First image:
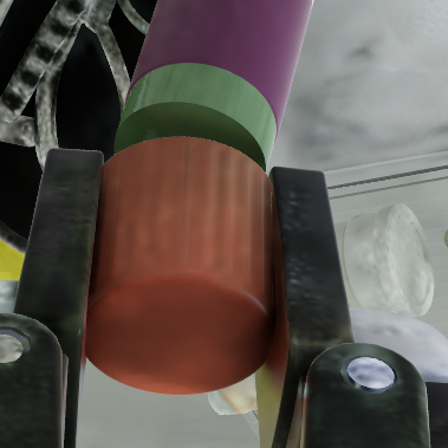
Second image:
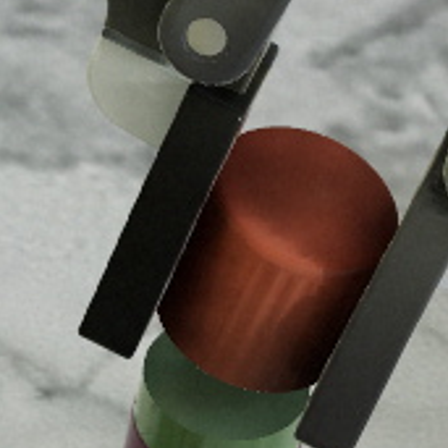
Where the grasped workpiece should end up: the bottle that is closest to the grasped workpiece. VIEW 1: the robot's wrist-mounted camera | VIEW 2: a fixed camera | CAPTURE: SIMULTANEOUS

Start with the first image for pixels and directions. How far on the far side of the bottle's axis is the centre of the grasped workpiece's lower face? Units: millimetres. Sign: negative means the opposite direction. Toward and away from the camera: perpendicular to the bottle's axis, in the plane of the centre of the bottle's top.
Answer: -1.8

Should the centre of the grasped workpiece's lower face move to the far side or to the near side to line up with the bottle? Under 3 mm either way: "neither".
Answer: neither

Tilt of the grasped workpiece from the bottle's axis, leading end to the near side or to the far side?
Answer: far side

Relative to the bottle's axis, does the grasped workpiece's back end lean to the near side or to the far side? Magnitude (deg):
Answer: near side, 3°

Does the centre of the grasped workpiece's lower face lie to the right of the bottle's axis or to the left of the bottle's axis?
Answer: right

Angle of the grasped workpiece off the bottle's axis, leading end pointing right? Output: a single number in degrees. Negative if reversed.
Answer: -10

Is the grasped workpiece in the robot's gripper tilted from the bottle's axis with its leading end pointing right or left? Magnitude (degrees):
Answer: left, 10°
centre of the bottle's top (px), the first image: (189, 160)
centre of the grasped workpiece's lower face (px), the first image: (182, 203)
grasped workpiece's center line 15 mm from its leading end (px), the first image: (177, 295)
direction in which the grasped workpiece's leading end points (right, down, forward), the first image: [0.03, -0.74, 0.67]
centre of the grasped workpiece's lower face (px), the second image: (248, 317)
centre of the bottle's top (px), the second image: (226, 376)
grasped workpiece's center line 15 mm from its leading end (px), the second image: (288, 235)
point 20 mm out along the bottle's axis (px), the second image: (249, 261)
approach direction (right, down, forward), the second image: [-0.13, 0.71, 0.70]
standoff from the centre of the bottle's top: 9.2 mm
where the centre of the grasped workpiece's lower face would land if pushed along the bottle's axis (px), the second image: (238, 369)
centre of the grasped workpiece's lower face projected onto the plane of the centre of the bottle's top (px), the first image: (196, 152)

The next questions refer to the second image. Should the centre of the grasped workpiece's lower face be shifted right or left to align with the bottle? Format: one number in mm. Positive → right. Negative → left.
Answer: -1.2

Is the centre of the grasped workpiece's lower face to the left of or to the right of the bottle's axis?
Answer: right
